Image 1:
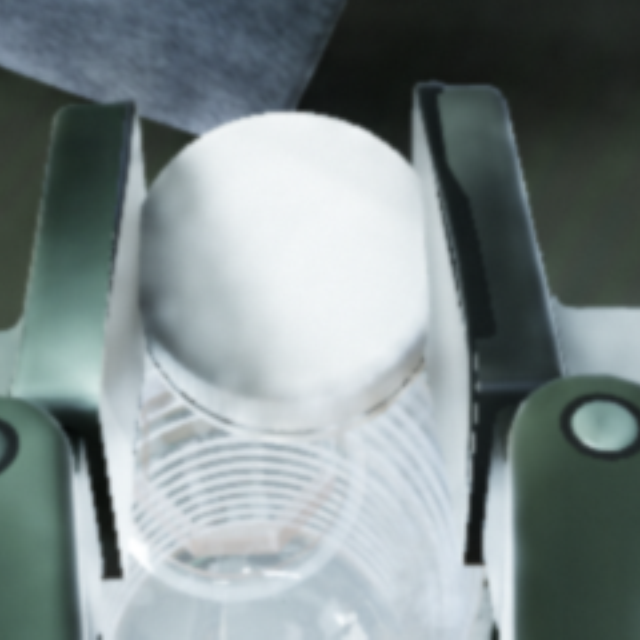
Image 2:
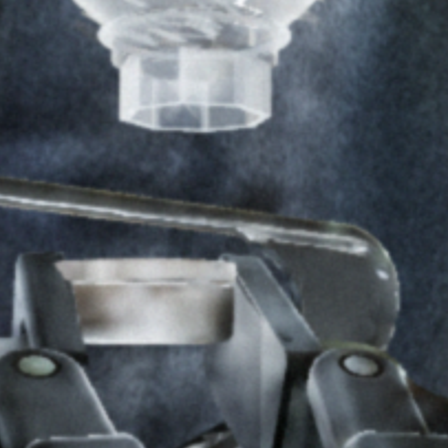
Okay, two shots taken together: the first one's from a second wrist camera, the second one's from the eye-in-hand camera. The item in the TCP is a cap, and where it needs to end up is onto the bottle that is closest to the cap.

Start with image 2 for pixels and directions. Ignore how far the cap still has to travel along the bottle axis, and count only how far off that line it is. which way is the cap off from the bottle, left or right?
left
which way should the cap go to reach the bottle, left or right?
right
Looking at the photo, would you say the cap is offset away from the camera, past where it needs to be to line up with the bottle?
Yes
